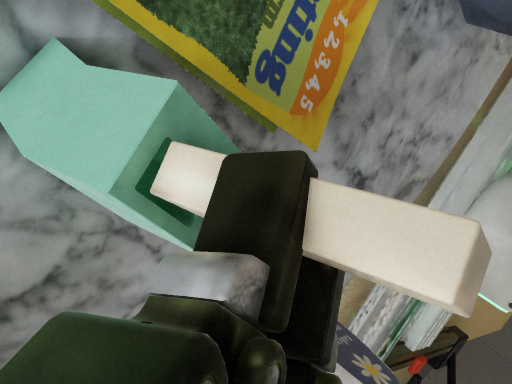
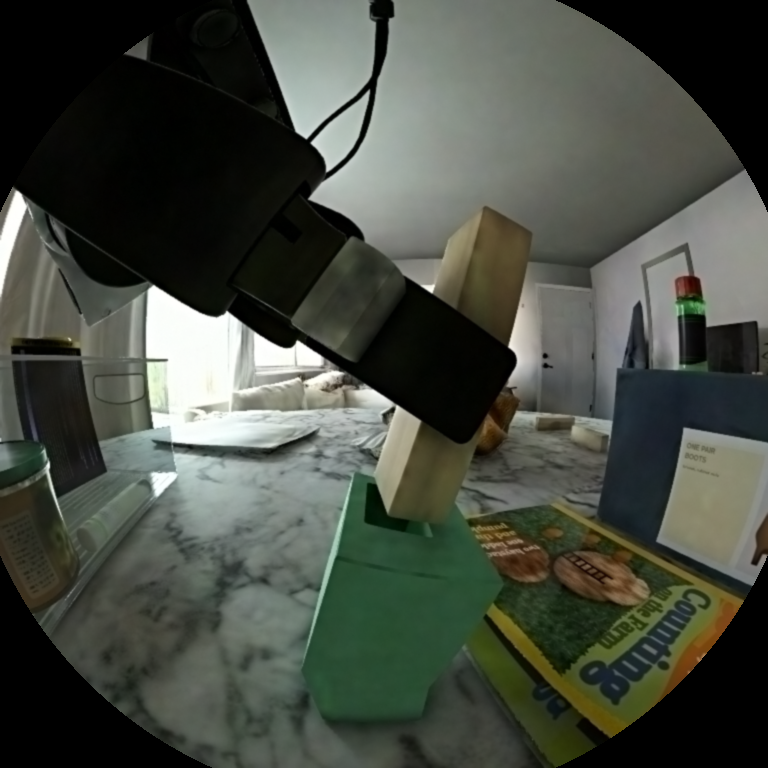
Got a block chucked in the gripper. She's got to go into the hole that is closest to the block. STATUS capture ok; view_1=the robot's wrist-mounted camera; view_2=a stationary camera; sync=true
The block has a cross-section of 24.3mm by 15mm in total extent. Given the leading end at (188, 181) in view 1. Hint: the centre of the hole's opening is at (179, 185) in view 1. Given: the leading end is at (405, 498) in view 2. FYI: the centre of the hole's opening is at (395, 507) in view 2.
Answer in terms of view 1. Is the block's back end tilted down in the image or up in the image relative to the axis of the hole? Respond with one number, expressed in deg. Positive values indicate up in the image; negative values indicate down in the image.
1

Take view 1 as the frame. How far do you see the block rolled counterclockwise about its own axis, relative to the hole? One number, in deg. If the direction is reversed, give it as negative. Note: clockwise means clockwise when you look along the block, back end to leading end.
9

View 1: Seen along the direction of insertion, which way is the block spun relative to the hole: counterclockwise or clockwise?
It's spun counterclockwise.

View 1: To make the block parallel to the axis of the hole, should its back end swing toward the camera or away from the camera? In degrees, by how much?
toward, 1°

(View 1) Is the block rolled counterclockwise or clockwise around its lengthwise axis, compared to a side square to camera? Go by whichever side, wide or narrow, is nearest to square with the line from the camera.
clockwise

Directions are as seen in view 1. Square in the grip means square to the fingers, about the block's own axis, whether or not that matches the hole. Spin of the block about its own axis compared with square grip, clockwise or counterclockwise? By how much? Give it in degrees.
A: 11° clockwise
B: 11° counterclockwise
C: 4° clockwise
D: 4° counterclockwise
B

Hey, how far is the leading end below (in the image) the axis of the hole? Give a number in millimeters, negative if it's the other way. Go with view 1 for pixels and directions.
-1.9

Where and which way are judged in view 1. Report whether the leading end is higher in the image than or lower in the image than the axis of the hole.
higher
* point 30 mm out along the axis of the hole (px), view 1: (259, 214)
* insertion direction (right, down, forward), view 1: [-0.76, -0.25, 0.59]
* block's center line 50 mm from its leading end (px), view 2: (465, 320)
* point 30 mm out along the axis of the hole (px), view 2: (430, 401)
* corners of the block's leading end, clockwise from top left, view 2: (372, 475), (417, 485), (445, 526), (387, 517)
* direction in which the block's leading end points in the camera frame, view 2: [-0.31, 0.95, 0.04]
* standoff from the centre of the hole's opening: 2.8 mm
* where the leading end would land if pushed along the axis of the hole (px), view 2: (402, 507)
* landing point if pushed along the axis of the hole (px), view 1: (181, 178)

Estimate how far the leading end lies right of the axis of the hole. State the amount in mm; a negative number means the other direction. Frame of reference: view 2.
1.7

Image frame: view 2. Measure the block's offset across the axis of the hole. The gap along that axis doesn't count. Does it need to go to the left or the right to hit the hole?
left
